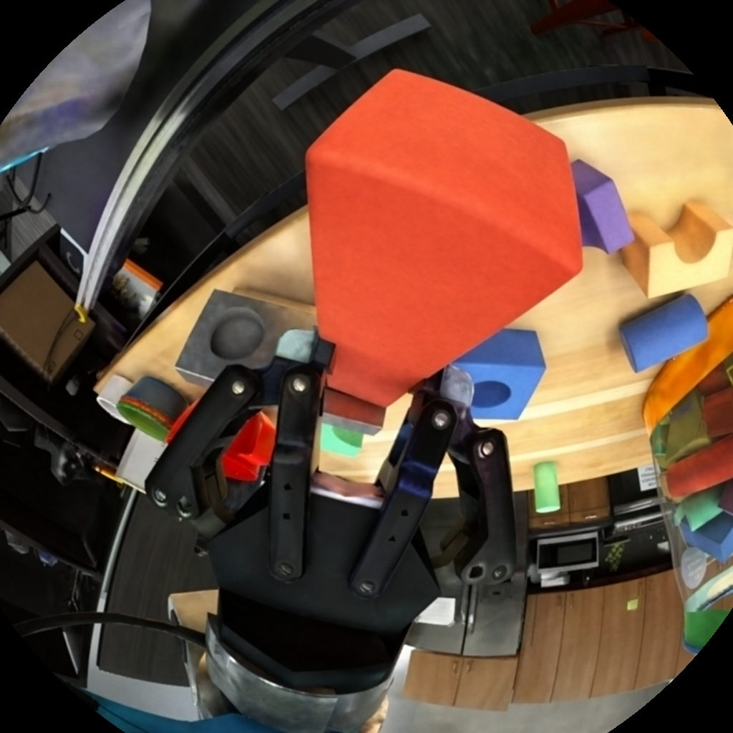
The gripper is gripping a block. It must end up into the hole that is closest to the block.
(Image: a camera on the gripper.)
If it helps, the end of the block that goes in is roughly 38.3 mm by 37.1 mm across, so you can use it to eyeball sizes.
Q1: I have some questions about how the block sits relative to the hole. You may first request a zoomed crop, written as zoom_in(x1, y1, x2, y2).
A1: zoom_in(180, 160, 530, 510)
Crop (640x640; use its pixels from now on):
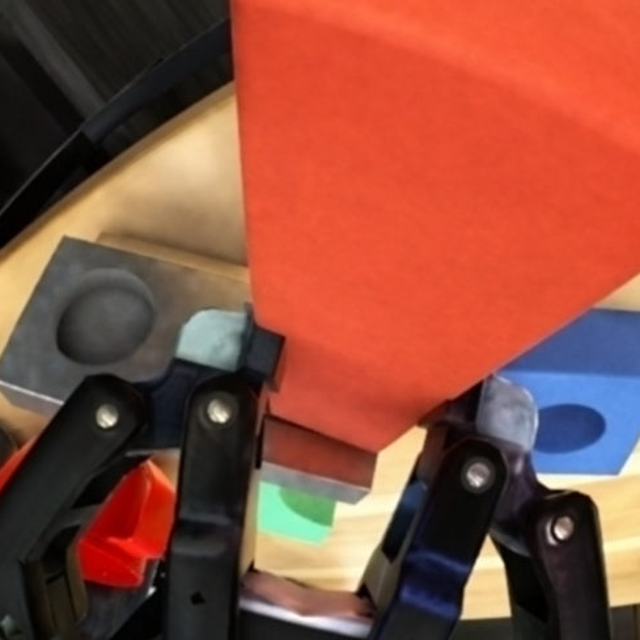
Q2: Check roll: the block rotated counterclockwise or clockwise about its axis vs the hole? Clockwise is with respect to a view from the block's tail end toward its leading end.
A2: Clockwise
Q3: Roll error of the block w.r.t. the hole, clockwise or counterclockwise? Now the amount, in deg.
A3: Clockwise, 6.4°
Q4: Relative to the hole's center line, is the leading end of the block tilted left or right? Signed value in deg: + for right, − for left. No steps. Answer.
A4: +2.0
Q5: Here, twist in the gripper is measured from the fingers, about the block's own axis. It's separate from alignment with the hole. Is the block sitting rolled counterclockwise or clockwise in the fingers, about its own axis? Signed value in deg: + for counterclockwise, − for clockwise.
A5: -6.2
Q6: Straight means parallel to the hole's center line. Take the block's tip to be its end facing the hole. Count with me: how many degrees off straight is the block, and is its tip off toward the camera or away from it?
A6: 11.5 degrees, away from the camera.
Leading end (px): (344, 379)
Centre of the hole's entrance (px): (282, 365)
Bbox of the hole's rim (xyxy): [209, 300, 349, 435]
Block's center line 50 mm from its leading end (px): (368, 330)
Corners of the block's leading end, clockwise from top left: (311, 307), (415, 347), (379, 455), (269, 414)
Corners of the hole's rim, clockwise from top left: (243, 300), (349, 330), (325, 435), (209, 403)
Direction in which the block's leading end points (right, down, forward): [-0.11, 0.24, 0.97]
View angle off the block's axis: 15.0°
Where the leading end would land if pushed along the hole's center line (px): (341, 385)
